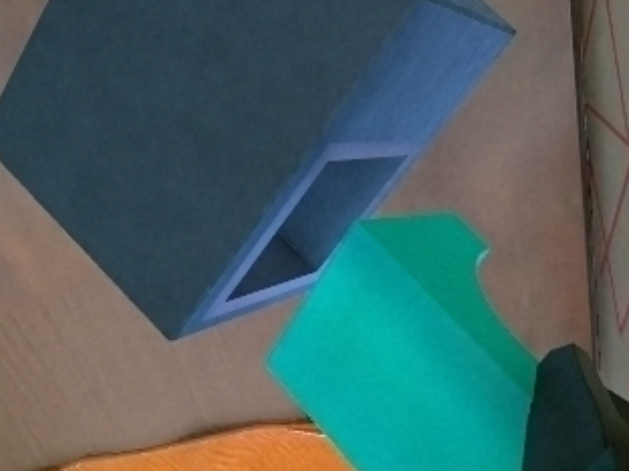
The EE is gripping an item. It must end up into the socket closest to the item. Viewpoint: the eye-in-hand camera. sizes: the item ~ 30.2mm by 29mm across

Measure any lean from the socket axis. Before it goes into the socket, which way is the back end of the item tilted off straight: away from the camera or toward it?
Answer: The back end is tilted 10.2° toward the camera.
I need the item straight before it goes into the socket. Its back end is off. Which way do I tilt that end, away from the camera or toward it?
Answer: Away from the camera.
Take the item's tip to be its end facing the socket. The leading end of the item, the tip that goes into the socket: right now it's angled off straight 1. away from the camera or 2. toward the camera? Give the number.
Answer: 1
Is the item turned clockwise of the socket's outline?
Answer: No.
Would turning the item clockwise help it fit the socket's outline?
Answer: Yes.
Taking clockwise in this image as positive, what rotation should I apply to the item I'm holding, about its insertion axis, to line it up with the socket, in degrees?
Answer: +3.8°
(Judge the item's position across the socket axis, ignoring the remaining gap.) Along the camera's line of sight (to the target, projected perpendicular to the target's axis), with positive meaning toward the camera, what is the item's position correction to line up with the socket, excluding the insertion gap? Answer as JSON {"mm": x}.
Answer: {"mm": -24.8}
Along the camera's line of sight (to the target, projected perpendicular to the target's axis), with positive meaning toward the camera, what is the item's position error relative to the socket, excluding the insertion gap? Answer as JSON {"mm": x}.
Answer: {"mm": 24.8}
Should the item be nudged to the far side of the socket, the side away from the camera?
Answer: Yes
